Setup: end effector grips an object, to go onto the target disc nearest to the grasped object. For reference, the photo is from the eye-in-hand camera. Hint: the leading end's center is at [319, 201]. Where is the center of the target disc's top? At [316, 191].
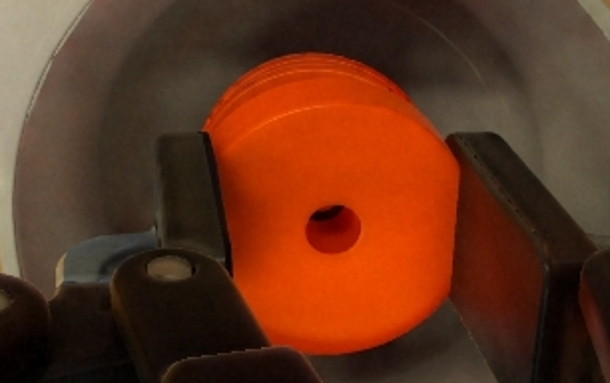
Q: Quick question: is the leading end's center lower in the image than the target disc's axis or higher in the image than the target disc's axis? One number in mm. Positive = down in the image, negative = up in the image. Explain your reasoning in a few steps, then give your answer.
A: Leading end at [319, 201], target disc at [316, 191]
Gap along the axis ≈ 10.8 mm
Pushed straight on, it lands at [317, 190]
Its miss has a component of 0.3 px up in the image
Scale that way ≈ 6.71 px/mm
Offset = 0.3 / 6.71 = 0.0 mm
Final answer: 0.0
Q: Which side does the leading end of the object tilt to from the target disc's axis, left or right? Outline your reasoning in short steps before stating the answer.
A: Leading end at [319, 201]
10 mm back along its center line: [332, 234]
If it were straight, that would be at [321, 211]
The difference has a component of 10.4 px right
At about 7.75 px/mm, that's 10.4 / 7.75 = 1.3 mm
Its rear end leans asin(1.3 / 10) = 7° that way, so its leading end points left
Final answer: Left
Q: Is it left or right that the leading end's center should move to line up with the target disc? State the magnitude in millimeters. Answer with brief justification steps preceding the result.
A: Leading end at [319, 201], target disc at [316, 191]
Gap along the axis ≈ 10.8 mm
Pushed straight on, it lands at [317, 190]
Its miss has a component of 1.0 px right
Scale that way ≈ 6.86 px/mm
Offset = 1.0 / 6.86 = 0.1 mm
Final answer: Left, 0.1 mm
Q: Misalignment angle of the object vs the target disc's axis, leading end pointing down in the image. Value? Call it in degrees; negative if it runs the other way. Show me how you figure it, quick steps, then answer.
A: Leading end at [319, 201]
10 mm back along its center line: [332, 234]
If it were straight, that would be at [321, 211]
The difference has a component of 23.4 px down in the image
At about 7.56 px/mm, that's 23.4 / 7.56 = 3.1 mm
Its rear end leans asin(3.1 / 10) = 18° that way, so its leading end points up in the image
Final answer: -18
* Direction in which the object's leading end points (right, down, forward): [0.04, -0.32, 0.95]
